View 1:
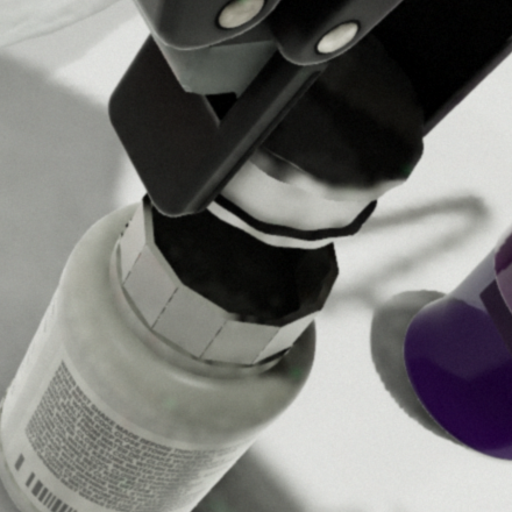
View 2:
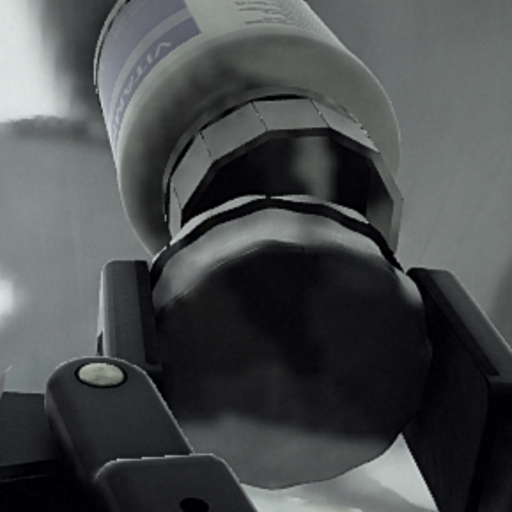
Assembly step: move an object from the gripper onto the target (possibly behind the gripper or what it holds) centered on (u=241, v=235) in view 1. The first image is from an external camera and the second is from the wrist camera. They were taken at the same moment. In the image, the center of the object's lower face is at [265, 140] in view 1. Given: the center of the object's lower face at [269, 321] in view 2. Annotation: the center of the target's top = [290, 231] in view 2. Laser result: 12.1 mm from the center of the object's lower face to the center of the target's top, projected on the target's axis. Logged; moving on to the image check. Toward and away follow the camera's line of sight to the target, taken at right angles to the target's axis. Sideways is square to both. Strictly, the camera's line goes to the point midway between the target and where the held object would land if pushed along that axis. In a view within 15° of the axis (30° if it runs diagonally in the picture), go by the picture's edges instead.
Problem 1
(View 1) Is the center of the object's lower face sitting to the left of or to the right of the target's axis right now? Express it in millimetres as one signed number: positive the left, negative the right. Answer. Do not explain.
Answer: 4.9
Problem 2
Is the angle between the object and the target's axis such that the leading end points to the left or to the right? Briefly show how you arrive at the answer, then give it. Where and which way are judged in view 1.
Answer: Leading end at [265, 140]
10 mm back along its center line: [297, 101]
If it were straight, that would be at [292, 98]
The difference has a component of 6.1 px to the right
At about 6.7 px/mm, that's 6.1 / 6.7 = 0.9 mm
Its rear end leans asin(0.9 / 10) = 5° that way, so its leading end points to the left
Answer: left
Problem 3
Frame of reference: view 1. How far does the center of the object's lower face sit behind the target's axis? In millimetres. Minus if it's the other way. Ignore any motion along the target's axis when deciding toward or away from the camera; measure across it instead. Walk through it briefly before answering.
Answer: View 1: leading end at [265, 140], target at [241, 235]
View 2: leading end at [269, 321], target at [290, 231]
Let g be the gap along the axis, d the offset away from view 1's camera, and s the offset to the right in view 1
s ≈ -4.9 mm
In view 1 it looks 14.4 mm out along the axis: 0.69 g + 0.72 d + 0.01 s = 14.4
In view 2 it looks -8.5 mm across the axis (right is positive): -1.0 d - 0.02 s = -8.5
Solving: g = 12.0 mm, d = 8.6 mm
Answer: 8.6
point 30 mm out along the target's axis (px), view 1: [324, 110]
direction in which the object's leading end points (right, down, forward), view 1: [-0.37, 0.55, 0.75]
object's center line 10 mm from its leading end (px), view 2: [280, 354]
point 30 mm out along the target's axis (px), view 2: [343, 335]
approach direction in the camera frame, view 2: [0.01, -0.50, 0.87]
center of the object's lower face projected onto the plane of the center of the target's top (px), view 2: [252, 281]
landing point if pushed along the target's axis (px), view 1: [235, 187]
